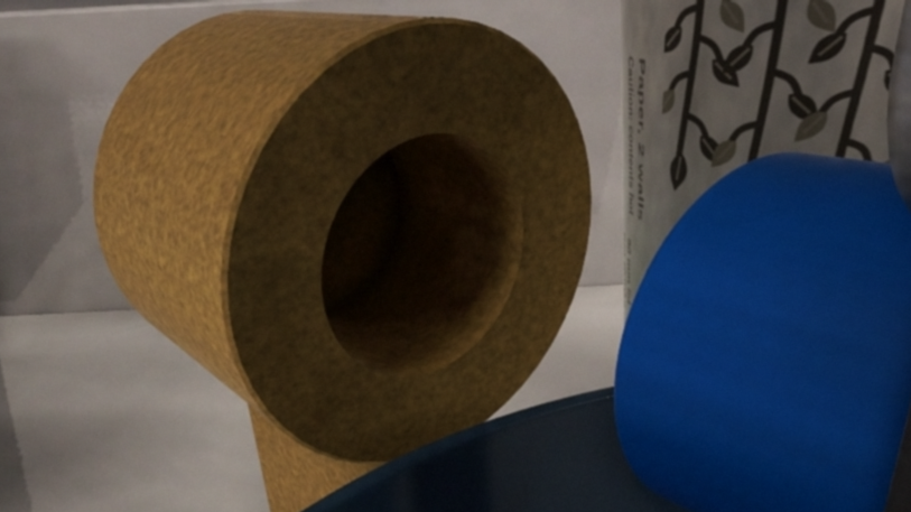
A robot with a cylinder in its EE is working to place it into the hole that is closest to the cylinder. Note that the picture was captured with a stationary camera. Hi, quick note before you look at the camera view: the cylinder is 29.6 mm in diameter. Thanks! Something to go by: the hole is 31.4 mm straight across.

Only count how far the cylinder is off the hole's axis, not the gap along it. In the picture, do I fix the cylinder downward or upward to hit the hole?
Fix it downward in the picture.
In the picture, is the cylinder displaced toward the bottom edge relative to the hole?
No
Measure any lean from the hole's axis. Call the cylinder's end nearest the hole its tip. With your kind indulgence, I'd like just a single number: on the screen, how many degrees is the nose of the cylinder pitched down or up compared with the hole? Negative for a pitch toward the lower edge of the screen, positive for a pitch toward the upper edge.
-1.6°
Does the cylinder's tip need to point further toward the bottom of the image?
No
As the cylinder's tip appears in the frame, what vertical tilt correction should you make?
Tip tilted up
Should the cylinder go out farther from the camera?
Yes
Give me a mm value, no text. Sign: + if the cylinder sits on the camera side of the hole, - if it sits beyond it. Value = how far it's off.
4.8
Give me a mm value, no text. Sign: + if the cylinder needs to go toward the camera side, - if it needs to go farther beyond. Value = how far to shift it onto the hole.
-4.8
